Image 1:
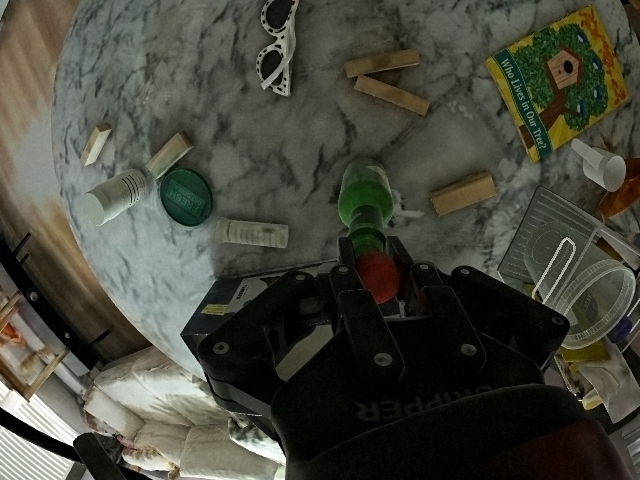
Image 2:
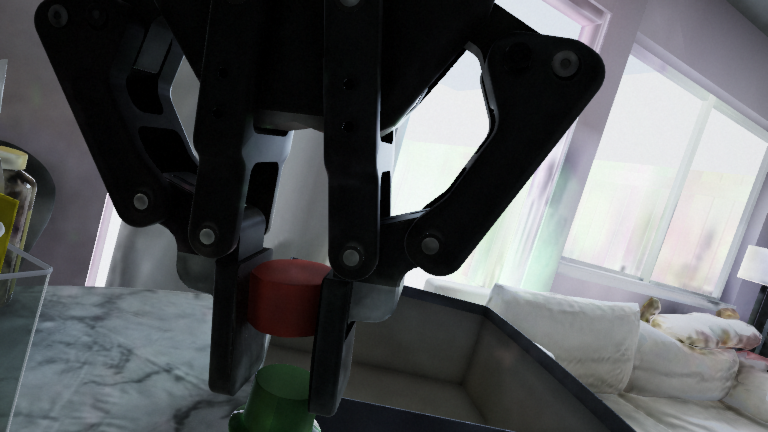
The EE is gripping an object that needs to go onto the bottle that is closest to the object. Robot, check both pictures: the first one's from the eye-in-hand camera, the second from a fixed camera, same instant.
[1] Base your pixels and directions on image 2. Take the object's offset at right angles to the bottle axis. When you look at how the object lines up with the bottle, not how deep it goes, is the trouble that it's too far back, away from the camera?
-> No
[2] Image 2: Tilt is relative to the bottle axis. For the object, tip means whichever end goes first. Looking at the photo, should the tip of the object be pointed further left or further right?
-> It should be pointed further left.
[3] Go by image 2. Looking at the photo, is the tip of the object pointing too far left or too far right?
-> It's pointing too far right.
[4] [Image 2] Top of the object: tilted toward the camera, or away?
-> Toward
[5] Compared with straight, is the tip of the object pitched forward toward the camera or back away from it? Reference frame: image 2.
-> The tip is pitched back away from the camera.
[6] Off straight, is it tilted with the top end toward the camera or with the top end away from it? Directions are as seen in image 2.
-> Top toward
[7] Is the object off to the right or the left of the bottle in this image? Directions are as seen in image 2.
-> The left
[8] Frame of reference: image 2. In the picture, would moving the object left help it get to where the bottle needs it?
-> No
